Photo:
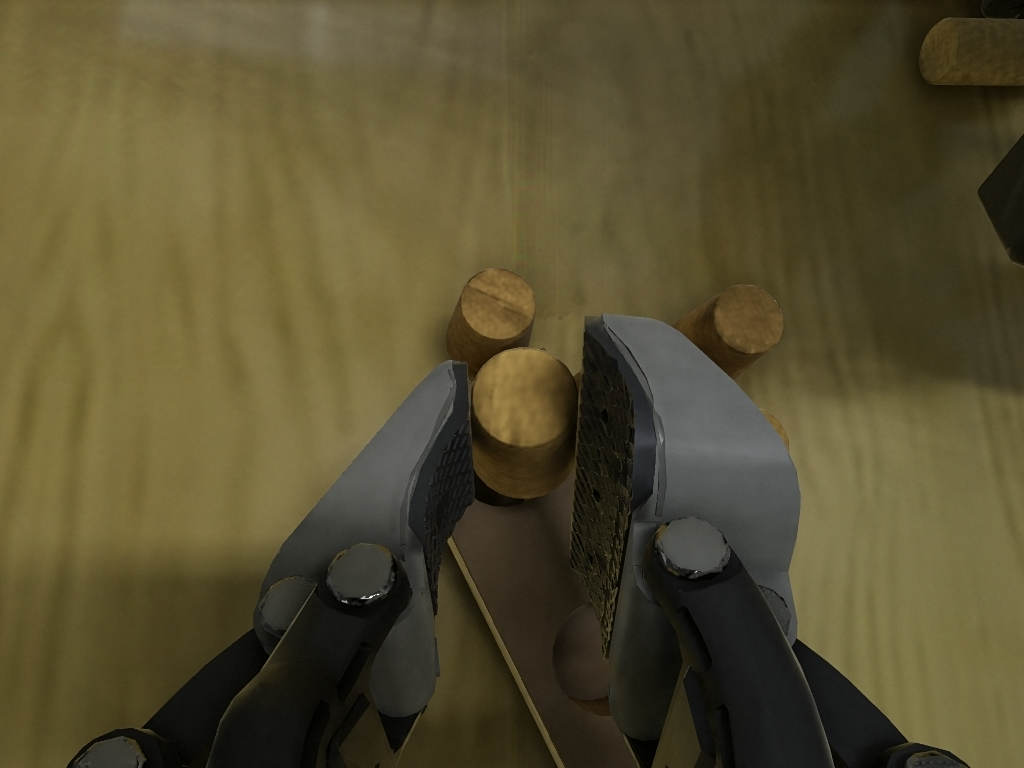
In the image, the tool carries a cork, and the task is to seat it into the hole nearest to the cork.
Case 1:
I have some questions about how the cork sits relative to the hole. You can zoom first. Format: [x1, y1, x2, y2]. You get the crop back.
[390, 340, 630, 580]
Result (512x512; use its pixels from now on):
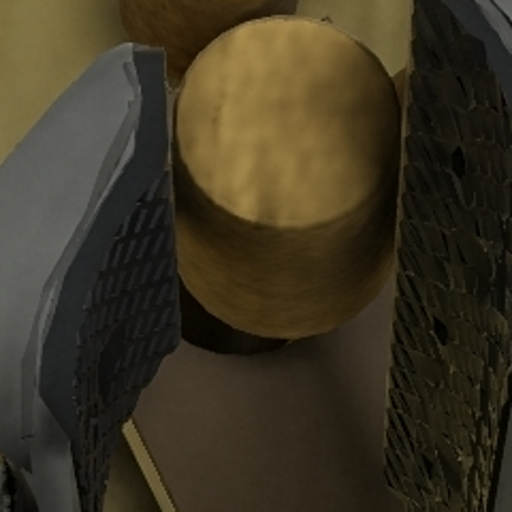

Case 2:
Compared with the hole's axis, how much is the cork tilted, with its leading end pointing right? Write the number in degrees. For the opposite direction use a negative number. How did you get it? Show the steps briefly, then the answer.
Leading end at [284, 223]
30 mm back along its center line: [287, 119]
If it were straight, that would be at [337, 165]
The difference has a component of 49.5 px left
At about 12.73 px/mm, that's 49.5 / 12.73 = 3.9 mm
Its back end leans asin(3.9 / 30) = 7° that way, so its leading end points right
So: 7

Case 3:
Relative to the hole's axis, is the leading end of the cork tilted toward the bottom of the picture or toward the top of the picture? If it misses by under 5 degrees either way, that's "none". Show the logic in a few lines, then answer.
Leading end at [284, 223]
30 mm back along its center line: [287, 119]
If it were straight, that would be at [337, 165]
The difference has a component of 45.9 px toward the top of the picture
At about 12.62 px/mm, that's 45.9 / 12.62 = 3.6 mm
Its back end leans asin(3.6 / 30) = 7° that way, so its leading end points toward the bottom of the picture
So: down

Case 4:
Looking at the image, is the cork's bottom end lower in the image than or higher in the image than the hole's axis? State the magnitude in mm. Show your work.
Leading end at [284, 223], hole at [239, 242]
Gap along the axis ≈ 14.8 mm
Pushed straight in, it lands at [265, 245]
Its miss has a component of 2.5 px toward the bottom of the picture
Scale that way ≈ 9.49 px/mm
Offset = 2.5 / 9.49 = 0.3 mm
So: lower, 0.3 mm
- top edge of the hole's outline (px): [239, 132]
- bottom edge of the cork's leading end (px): [285, 340]
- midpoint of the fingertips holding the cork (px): [285, 67]
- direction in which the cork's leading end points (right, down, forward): [0.01, 0.35, 0.94]
